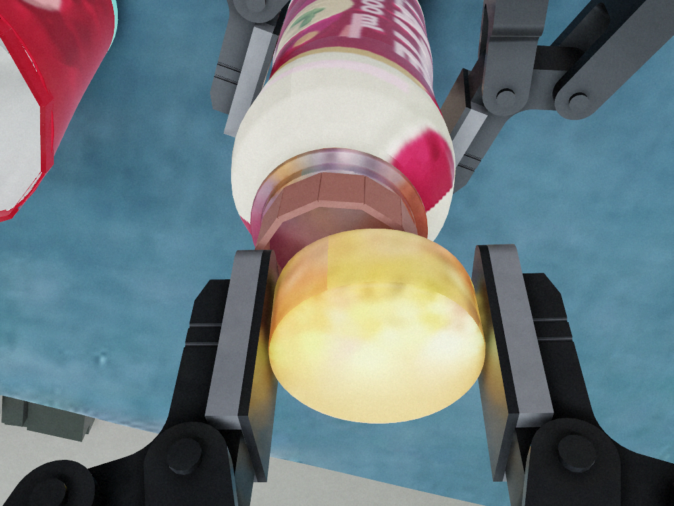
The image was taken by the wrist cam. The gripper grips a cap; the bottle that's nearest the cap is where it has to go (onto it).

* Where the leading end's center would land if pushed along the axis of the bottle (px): [372, 286]
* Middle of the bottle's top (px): [336, 273]
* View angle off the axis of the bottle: 34 degrees
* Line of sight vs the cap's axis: 44 degrees
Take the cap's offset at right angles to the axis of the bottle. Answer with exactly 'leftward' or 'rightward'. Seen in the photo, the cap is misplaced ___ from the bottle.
rightward
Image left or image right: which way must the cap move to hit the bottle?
Image left
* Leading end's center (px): [372, 300]
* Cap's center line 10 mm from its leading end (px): [373, 338]
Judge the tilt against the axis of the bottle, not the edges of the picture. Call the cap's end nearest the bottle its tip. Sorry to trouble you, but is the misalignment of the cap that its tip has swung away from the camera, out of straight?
No
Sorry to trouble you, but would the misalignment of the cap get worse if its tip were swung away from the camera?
No
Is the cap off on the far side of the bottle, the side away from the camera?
Yes
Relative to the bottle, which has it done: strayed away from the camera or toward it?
away
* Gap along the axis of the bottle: 4.5 mm
